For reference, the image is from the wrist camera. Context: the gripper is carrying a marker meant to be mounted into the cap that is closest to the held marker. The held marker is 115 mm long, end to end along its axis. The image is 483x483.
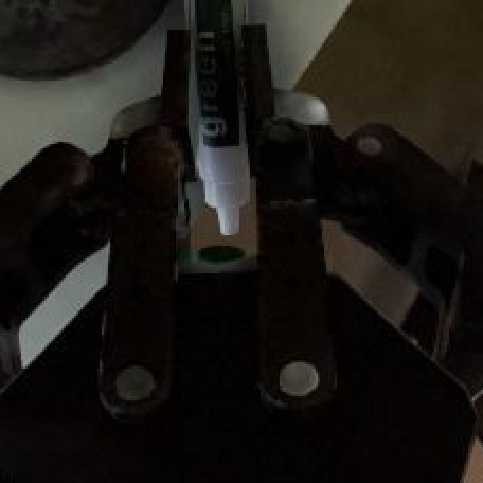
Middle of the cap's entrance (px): (221, 253)
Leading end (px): (230, 238)
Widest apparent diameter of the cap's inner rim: 45 px
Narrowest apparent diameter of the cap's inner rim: 16 px
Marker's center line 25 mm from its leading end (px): (225, 159)
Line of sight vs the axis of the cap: 69°
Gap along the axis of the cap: 4 mm
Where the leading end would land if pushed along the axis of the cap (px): (229, 250)
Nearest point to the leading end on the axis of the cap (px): (221, 240)
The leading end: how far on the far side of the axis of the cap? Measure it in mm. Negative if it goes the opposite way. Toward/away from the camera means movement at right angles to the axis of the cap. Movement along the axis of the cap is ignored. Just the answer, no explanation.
3
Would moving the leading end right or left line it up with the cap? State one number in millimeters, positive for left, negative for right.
3
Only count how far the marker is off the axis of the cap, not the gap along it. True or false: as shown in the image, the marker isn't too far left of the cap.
True
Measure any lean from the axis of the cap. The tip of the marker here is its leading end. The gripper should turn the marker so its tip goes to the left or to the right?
So the tip goes to the left.
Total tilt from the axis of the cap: 5°
